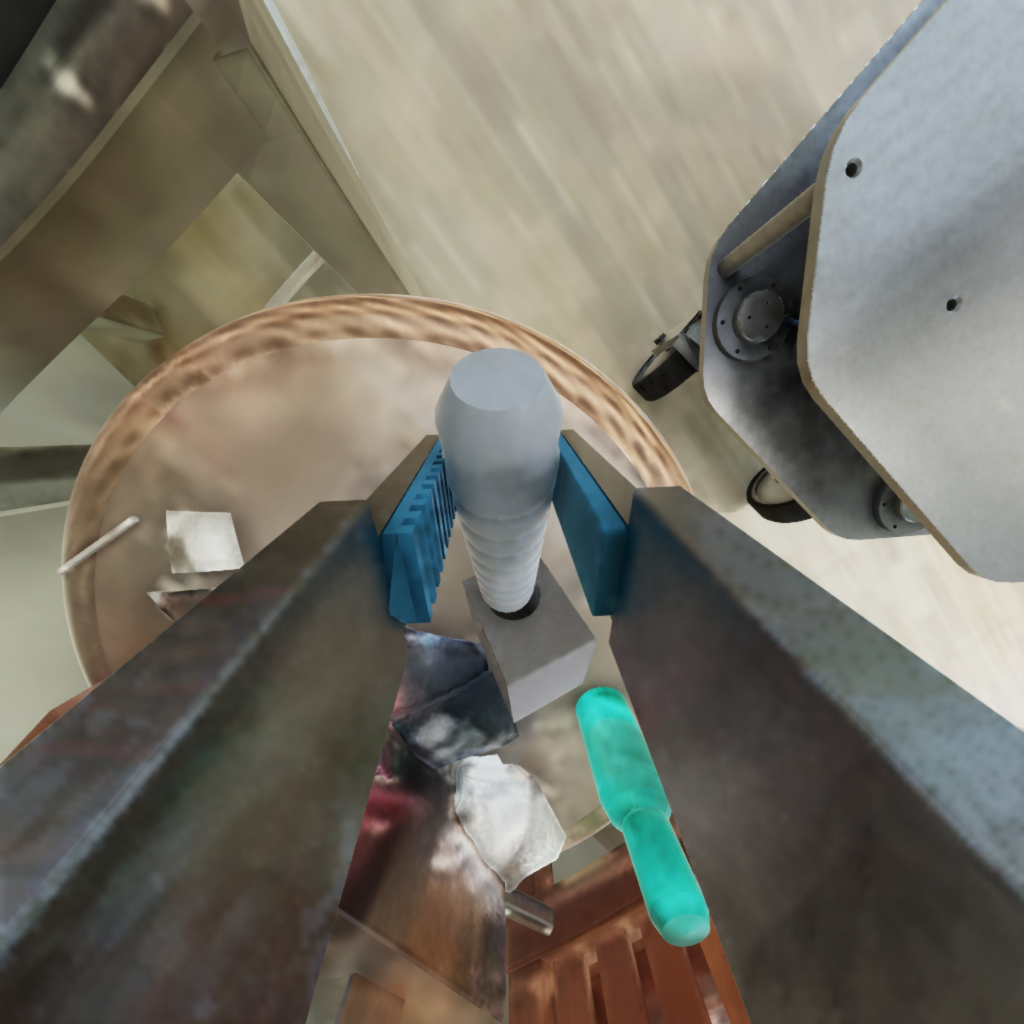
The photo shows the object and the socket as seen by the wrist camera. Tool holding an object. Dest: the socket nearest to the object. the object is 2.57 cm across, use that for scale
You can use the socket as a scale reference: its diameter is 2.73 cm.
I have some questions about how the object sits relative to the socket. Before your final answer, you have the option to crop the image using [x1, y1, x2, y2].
[370, 420, 660, 710]
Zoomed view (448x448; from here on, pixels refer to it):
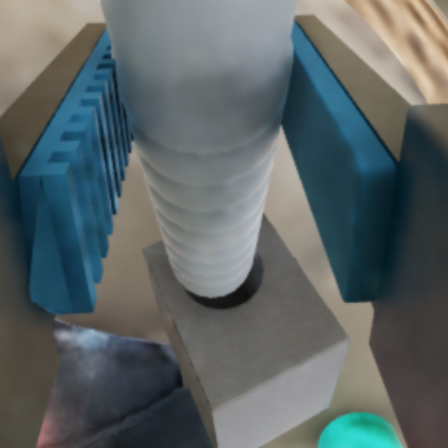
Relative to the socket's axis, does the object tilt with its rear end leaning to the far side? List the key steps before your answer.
If it were straight, the object would be seen about 32° from end-on
It's seen about 17° from end-on
Its rear end leans 32 - 17 = 15° to the near side, so its leading end points to the far side
Answer: No
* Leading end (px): (211, 257)
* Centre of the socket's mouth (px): (221, 269)
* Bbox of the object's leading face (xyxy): [172, 219, 251, 298]
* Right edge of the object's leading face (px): (251, 253)
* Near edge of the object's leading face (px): (215, 298)
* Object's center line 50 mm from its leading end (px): (208, 193)
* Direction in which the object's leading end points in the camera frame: [0.00, 0.50, 0.87]
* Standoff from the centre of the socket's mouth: 7.7 mm
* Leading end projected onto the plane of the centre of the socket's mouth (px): (213, 270)
